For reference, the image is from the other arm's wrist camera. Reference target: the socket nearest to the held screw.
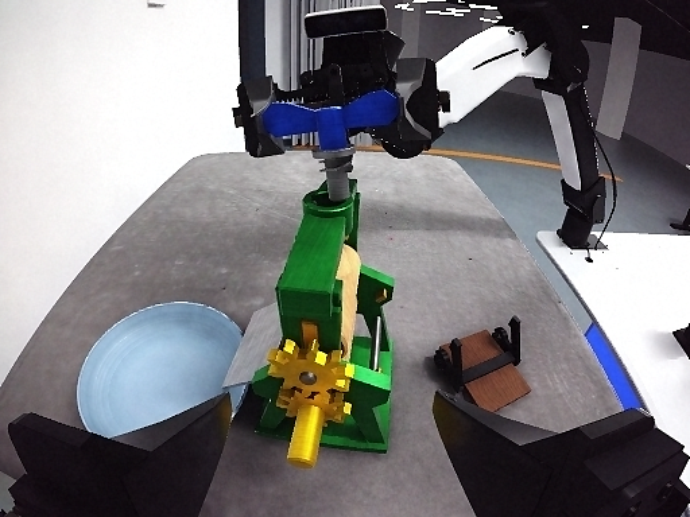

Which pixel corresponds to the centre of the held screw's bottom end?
(339,199)

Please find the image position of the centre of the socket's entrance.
(328,198)

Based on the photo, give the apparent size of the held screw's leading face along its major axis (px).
21 px

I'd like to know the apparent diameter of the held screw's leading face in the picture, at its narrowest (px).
6 px

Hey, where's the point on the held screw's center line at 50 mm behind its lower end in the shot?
(329,112)

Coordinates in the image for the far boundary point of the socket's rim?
(328,191)

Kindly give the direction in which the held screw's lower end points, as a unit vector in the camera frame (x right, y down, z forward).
[0.11, 0.87, 0.48]

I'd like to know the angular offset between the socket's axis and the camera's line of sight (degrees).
64°

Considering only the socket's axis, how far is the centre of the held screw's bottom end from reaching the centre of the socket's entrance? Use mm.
1.3 mm

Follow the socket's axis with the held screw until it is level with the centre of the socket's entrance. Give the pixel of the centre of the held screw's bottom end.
(339,201)

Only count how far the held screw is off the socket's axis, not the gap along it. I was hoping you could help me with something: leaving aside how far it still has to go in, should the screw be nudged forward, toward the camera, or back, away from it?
back

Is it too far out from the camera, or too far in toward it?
Too far in toward the camera, 3.1 mm.

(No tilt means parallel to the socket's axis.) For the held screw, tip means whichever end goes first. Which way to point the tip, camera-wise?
Away from the camera.

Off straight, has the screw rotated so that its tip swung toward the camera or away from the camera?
Toward the camera

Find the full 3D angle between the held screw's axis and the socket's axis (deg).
11°
